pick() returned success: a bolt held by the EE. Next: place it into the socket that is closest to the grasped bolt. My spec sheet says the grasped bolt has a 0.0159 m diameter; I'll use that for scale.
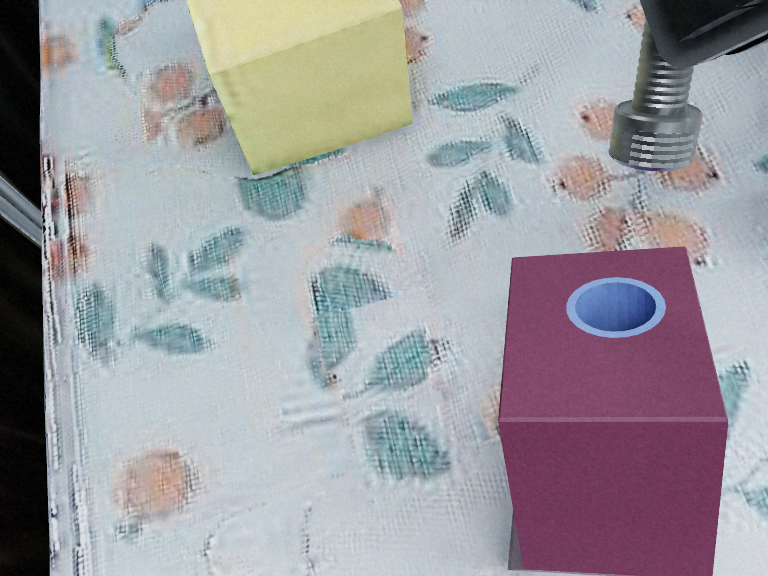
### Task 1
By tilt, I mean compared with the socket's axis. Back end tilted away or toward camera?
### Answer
away
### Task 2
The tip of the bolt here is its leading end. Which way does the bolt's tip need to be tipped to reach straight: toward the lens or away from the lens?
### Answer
Away from the lens, by 11°.
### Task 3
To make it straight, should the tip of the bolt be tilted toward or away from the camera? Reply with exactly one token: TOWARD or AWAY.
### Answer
AWAY
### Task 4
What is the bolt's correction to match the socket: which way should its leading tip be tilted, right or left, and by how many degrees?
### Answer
Right, 9 degrees
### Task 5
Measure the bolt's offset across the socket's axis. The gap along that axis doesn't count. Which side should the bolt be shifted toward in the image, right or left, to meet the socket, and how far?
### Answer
Left, 7.3 mm
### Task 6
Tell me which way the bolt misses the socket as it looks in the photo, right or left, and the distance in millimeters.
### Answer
Right, 7.3 millimeters
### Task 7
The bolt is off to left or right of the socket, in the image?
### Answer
Right
